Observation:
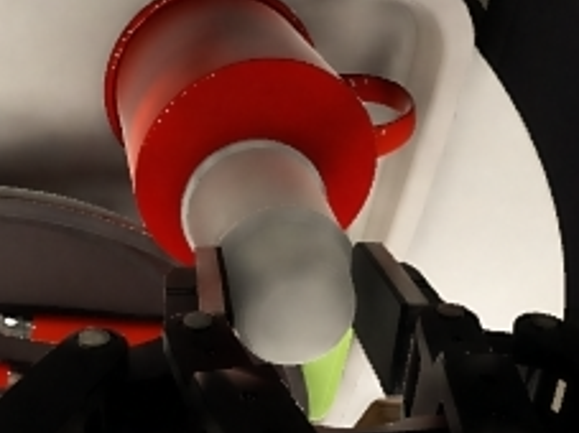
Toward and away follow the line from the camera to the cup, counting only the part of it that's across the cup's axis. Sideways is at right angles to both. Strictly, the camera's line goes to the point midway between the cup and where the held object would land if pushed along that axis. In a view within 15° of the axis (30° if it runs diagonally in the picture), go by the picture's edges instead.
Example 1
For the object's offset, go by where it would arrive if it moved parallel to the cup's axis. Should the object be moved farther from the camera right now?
No

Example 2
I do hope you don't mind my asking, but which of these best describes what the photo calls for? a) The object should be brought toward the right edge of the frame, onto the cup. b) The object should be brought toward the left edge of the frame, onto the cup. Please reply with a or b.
a

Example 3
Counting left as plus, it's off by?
6.1 mm

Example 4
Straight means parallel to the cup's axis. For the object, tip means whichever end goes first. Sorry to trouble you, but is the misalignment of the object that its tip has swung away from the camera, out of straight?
Yes
